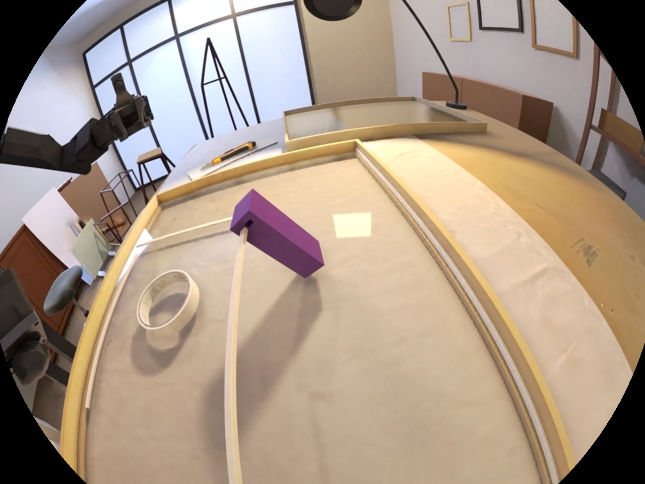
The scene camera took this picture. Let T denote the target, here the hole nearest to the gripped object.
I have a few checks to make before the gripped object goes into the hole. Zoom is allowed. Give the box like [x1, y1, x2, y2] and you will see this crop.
[190, 160, 290, 260]
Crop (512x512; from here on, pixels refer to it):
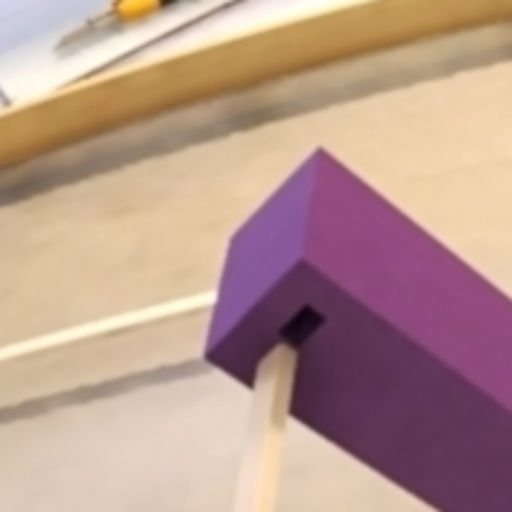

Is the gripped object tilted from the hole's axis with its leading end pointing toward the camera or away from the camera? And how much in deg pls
0°

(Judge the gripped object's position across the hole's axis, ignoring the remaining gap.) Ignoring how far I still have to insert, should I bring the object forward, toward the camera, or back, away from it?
I should bring it forward.

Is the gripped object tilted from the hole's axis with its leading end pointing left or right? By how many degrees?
1° right

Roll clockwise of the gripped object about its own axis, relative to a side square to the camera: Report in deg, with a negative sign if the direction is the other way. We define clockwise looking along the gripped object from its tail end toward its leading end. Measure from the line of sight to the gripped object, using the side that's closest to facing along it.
+32

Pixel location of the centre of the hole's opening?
(302, 325)

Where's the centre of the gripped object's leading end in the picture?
(277, 358)

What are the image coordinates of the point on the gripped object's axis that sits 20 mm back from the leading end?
(264, 447)

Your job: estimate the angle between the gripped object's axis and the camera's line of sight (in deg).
39

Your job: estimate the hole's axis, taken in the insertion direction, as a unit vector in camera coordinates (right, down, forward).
[-0.17, -0.65, 0.74]

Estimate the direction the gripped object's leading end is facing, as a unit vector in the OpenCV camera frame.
[-0.16, -0.66, 0.74]

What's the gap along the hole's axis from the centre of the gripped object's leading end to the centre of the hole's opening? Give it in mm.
1 mm

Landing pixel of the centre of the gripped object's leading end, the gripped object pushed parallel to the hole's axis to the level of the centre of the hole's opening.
(278, 353)
